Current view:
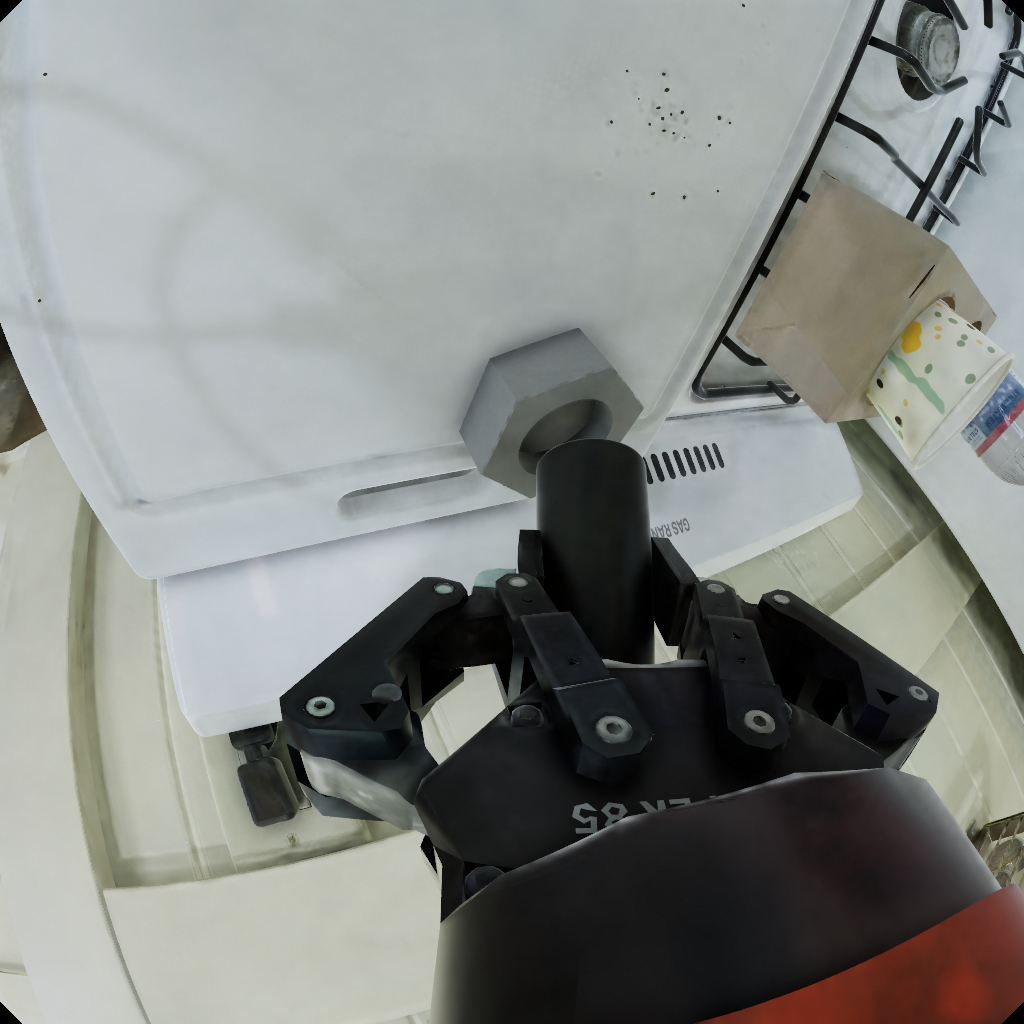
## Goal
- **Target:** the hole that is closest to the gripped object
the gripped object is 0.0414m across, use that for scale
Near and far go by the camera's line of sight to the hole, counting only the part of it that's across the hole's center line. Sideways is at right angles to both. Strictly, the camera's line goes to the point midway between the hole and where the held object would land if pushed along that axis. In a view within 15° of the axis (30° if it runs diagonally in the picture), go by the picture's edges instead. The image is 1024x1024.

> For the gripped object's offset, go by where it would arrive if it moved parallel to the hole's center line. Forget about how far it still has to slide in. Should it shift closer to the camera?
No

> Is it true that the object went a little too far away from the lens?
No

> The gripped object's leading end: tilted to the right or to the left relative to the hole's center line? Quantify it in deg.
26° right

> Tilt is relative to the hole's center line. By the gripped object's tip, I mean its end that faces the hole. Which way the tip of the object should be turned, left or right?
It should be turned to the left.
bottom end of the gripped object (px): (590, 468)
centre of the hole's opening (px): (567, 439)
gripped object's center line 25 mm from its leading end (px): (593, 528)
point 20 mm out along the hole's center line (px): (590, 475)
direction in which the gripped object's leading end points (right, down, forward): [0.05, -0.89, 0.46]
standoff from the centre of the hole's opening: 21.1 mm
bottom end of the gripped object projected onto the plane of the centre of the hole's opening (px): (565, 429)
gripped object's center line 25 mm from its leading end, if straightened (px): (624, 520)
